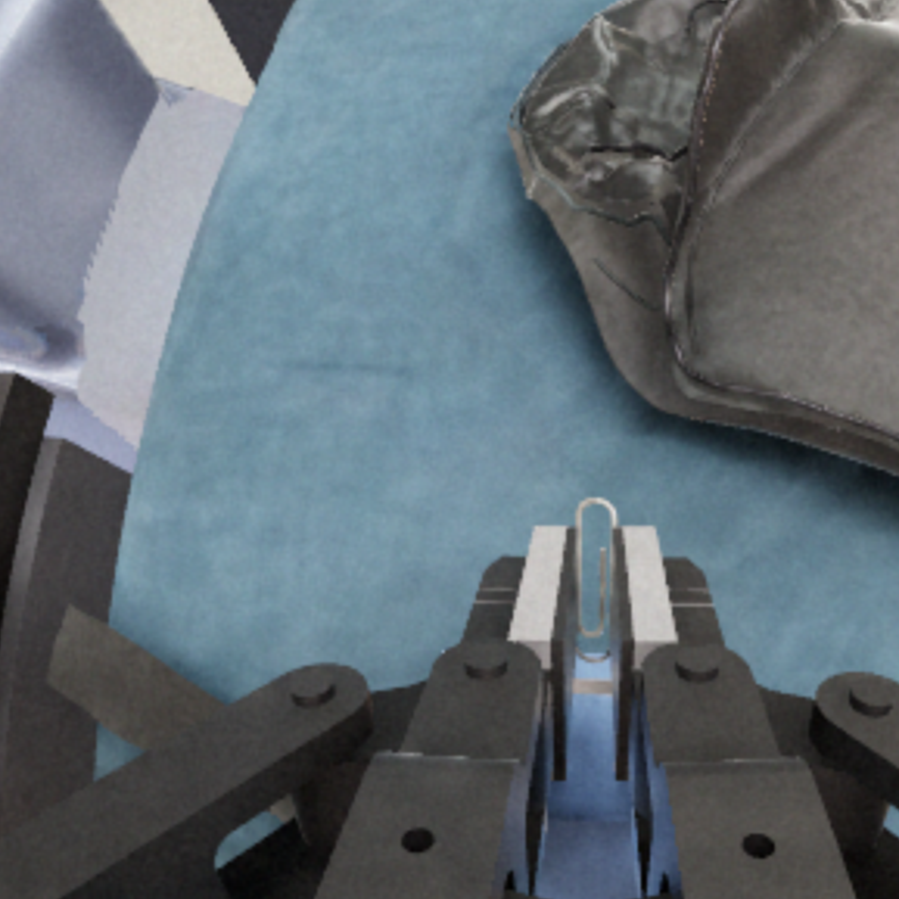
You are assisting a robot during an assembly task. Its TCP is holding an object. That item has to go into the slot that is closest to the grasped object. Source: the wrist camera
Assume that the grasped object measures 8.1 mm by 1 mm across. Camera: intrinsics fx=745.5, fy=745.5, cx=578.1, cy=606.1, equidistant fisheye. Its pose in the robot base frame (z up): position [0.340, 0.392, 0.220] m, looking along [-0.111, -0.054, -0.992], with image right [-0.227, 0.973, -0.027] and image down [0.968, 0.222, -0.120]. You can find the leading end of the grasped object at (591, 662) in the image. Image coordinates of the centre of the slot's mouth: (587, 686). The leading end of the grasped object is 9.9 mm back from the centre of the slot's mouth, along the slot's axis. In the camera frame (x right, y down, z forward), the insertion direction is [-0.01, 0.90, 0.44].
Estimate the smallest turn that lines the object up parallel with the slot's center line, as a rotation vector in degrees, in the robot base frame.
[0, 1, 0]

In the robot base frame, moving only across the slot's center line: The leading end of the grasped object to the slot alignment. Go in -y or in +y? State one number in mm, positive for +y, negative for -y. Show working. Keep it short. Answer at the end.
Move right ≈ -0.7 mm, along [-0.20, 0.98, -0.01]
Move away from the camera ≈ 7.9 mm, along [-0.53, -0.12, -0.84]
y: -0.7 × 0.98 + 7.9 × -0.12 = -1.6 mm
So: -1.6

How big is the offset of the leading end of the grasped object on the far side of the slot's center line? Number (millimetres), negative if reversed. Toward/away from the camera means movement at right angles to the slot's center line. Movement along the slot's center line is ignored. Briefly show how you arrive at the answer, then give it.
Leading end at (591, 662), slot at (587, 686)
Gap along the axis ≈ 9.9 mm
Pushed straight in, it lands at (590, 709)
Its miss has a component of 23.2 px towards the camera
Scale that way ≈ 2.92 px/mm
Offset = 23.2 / 2.92 = 7.9 mm
So: -7.9

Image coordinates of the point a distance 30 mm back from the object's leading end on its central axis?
(594, 497)

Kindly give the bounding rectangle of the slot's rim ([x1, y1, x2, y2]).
[555, 678, 618, 694]

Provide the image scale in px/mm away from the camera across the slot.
2.8

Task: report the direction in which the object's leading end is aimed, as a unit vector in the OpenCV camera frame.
[-0.01, 0.90, 0.43]

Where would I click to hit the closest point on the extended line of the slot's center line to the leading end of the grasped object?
(588, 640)
